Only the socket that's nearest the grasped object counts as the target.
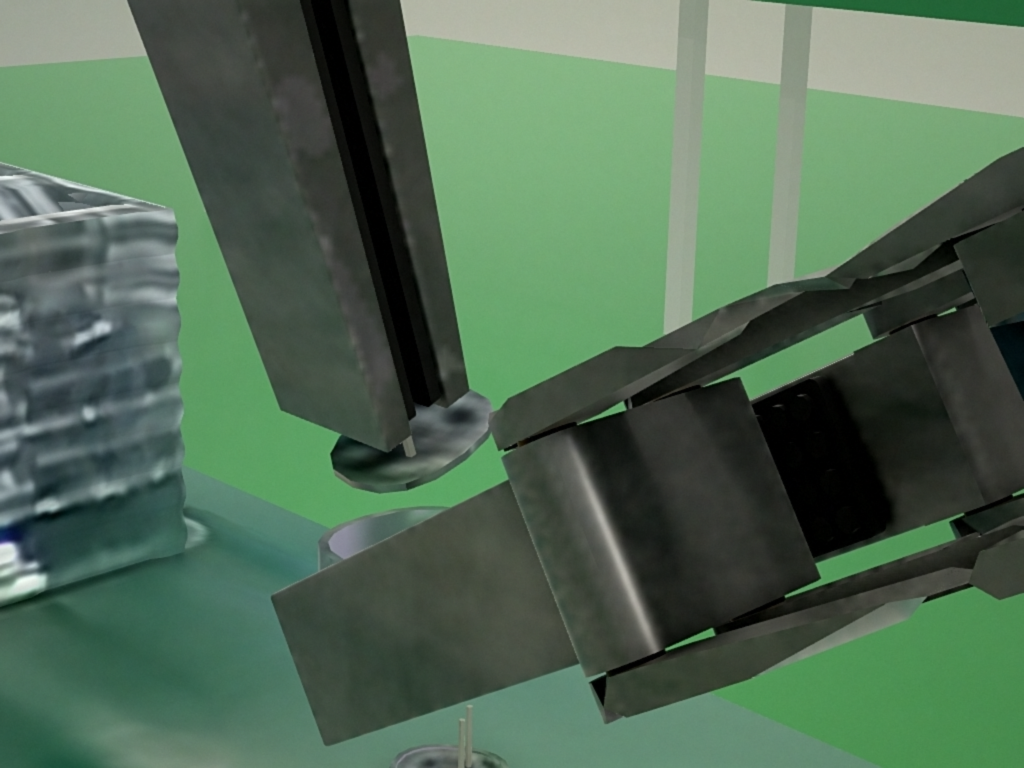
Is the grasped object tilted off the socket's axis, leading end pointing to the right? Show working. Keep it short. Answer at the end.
Leading end at (414, 440)
10 mm back along its center line: (397, 380)
If it were straight, that would be at (414, 371)
The difference has a component of 16.7 px to the left
At about 7.38 px/mm, that's 16.7 / 7.38 = 2.3 mm
Its top leans asin(2.3 / 10) = 13° that way, so its leading end points to the right
So: yes
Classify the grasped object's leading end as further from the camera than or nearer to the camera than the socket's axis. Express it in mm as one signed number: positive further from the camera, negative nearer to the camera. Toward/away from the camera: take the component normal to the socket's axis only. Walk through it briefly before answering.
Leading end at (414, 440), socket at (414, 539)
Gap along the axis ≈ 14.6 mm
Pushed straight in, it lands at (413, 539)
Its miss has a component of 0.2 px further from the camera
Scale that way ≈ 2.65 px/mm
Offset = 0.2 / 2.65 = 0.1 mm
So: 0.1
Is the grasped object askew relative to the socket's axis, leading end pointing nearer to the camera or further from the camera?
further
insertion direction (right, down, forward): [-0.02, 0.96, 0.29]
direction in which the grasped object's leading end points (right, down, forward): [0.19, 0.83, 0.53]
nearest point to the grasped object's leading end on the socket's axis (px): (414, 440)
